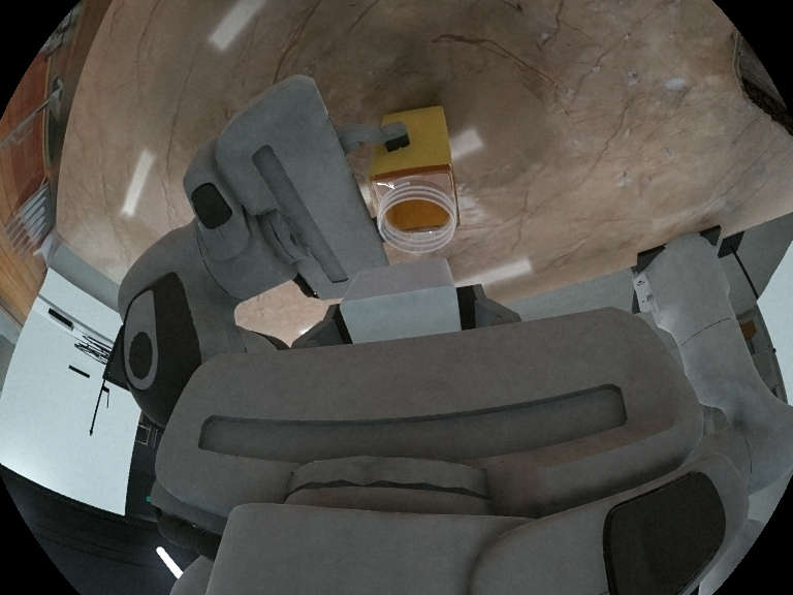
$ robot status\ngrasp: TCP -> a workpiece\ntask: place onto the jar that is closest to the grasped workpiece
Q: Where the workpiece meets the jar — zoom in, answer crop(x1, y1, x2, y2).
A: crop(270, 90, 560, 380)
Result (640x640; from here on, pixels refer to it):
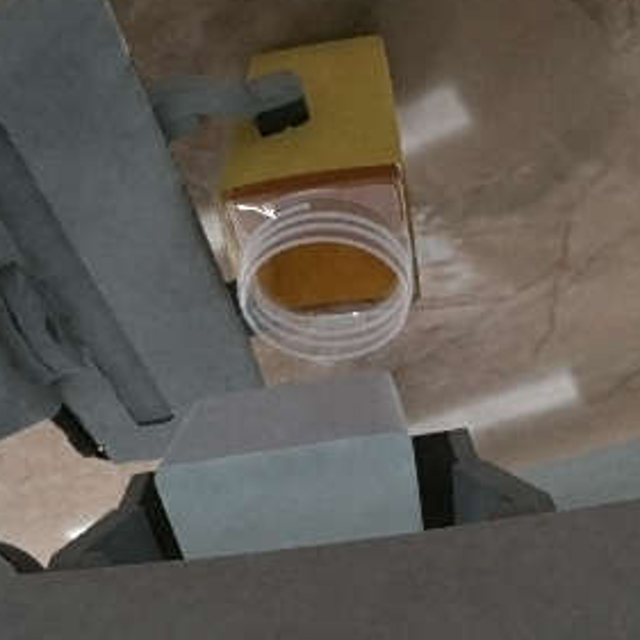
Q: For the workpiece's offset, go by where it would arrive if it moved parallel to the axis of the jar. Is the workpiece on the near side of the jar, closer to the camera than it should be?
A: No
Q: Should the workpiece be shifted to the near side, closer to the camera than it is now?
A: Yes
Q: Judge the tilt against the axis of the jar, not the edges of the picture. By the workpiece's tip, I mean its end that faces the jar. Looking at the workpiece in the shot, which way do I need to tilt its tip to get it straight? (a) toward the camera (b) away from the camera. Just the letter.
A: a
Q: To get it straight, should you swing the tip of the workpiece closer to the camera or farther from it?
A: closer
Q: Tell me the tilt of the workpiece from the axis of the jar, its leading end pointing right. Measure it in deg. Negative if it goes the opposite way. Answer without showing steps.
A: +1
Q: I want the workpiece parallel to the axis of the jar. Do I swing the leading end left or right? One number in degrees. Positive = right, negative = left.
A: -1
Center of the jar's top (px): (325,304)
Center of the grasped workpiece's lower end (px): (308,468)
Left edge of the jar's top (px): (239,302)
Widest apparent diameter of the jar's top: 171 px
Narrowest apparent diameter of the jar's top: 122 px
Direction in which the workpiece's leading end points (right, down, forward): [0.08, -0.53, 0.84]
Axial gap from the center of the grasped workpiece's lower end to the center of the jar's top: 42.5 mm
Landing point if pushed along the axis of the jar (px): (313,349)
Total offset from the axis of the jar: 19.3 mm
